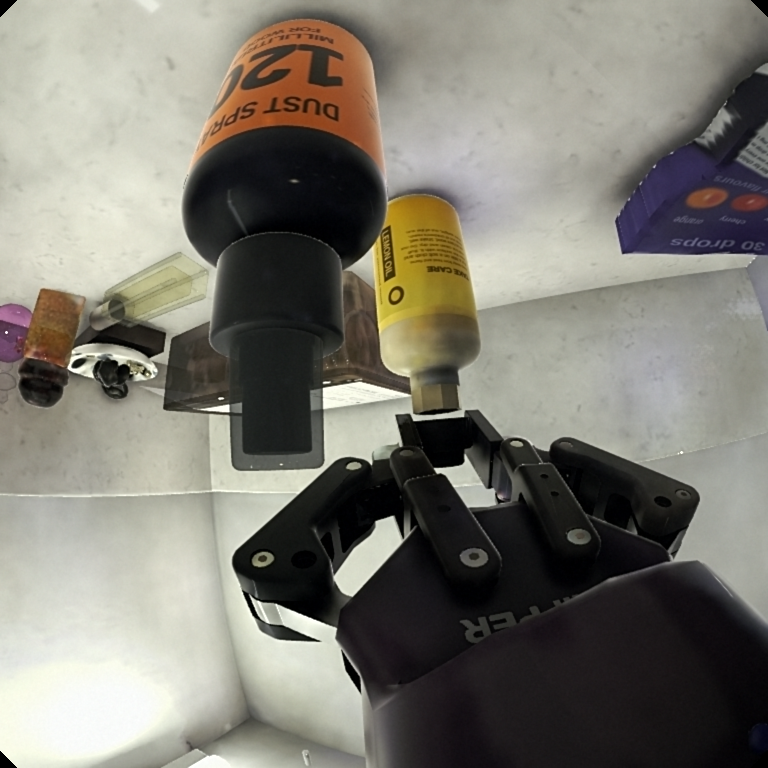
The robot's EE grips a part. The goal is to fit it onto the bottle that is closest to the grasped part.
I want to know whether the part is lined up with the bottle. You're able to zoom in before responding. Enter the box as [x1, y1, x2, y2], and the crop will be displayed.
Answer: [400, 380, 510, 490]
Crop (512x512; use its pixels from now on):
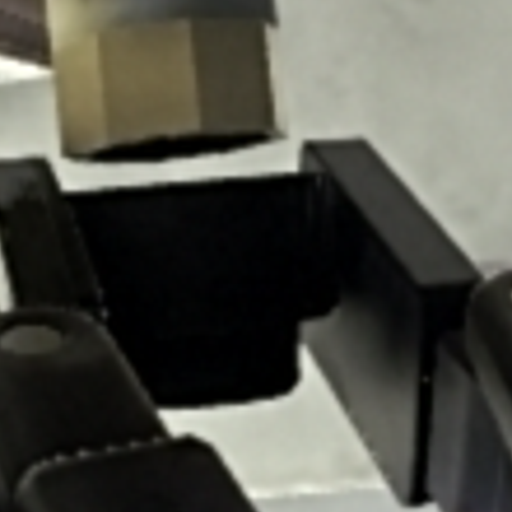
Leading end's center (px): [186, 182]
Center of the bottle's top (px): [176, 148]
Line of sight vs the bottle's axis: 83 deg
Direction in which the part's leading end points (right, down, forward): [-0.07, -0.99, 0.12]
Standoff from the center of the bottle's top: 3.3 mm
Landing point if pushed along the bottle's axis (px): [183, 147]
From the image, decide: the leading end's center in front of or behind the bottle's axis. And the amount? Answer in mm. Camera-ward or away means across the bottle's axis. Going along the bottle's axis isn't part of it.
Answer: Can't tell exactly from this view: somewhere between 11.0 mm in front and 4.0 mm behind. A closer look or another angle would help.
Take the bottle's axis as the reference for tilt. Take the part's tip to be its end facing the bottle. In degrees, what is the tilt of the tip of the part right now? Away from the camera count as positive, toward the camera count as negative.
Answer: -5°
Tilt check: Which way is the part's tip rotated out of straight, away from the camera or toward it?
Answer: The tip is rotated 5° toward the camera.
